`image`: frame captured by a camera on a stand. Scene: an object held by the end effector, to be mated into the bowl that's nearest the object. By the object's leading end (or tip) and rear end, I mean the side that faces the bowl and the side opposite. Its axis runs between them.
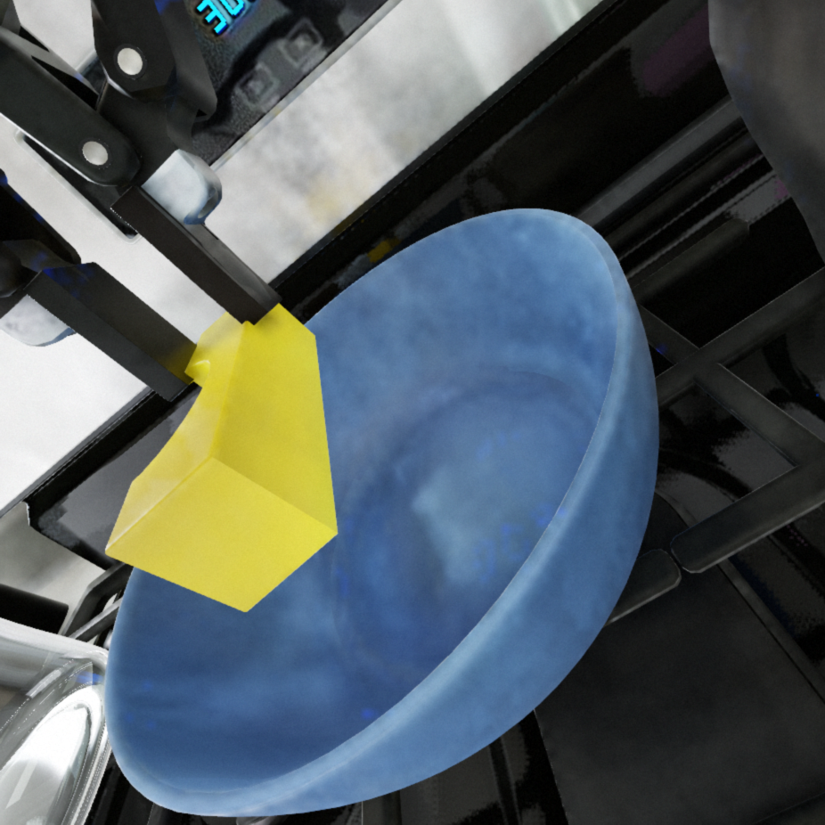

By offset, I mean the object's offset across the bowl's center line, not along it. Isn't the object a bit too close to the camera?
Yes

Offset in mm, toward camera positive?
9 mm

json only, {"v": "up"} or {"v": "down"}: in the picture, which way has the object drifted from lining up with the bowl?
{"v": "down"}

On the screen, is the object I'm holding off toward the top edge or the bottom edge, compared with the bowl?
bottom

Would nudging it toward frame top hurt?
No
